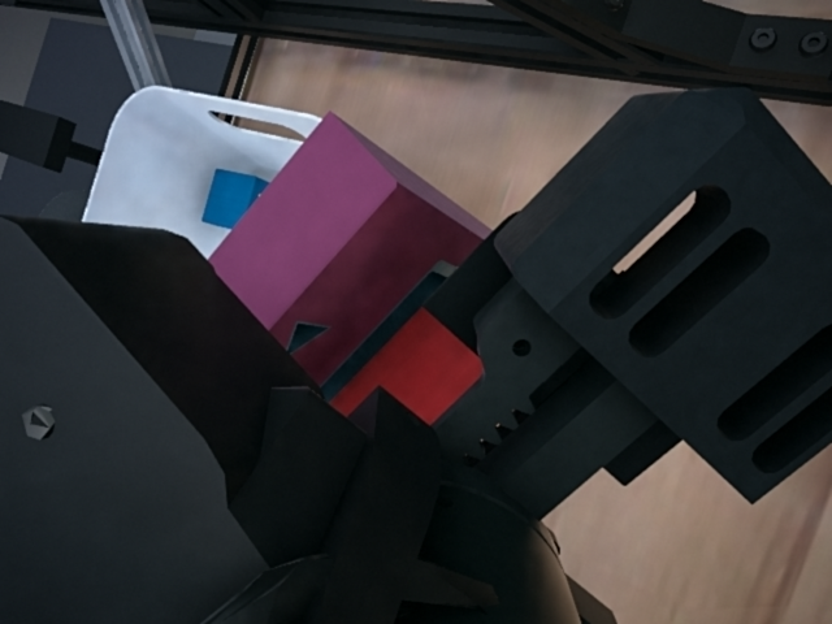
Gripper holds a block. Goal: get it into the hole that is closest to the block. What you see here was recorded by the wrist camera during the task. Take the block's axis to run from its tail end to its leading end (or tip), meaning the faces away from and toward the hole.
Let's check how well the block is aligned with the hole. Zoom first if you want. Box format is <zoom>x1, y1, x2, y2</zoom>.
<zoom>160, 160, 470, 470</zoom>
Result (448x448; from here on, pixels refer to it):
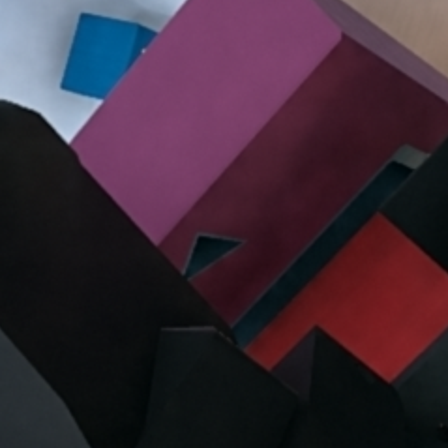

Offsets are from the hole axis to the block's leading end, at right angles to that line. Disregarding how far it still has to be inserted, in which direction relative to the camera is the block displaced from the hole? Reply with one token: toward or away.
away

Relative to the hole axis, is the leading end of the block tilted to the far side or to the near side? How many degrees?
0.7 deg to the near side
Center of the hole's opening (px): [310, 267]
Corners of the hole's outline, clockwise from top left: [392, 159], [421, 172], [240, 359], [199, 361]
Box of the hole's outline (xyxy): [199, 159, 421, 361]
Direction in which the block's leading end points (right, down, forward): [-0.61, -0.70, 0.37]
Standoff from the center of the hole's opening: 0.3 mm
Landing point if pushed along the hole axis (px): [323, 281]
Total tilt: 0.9 deg
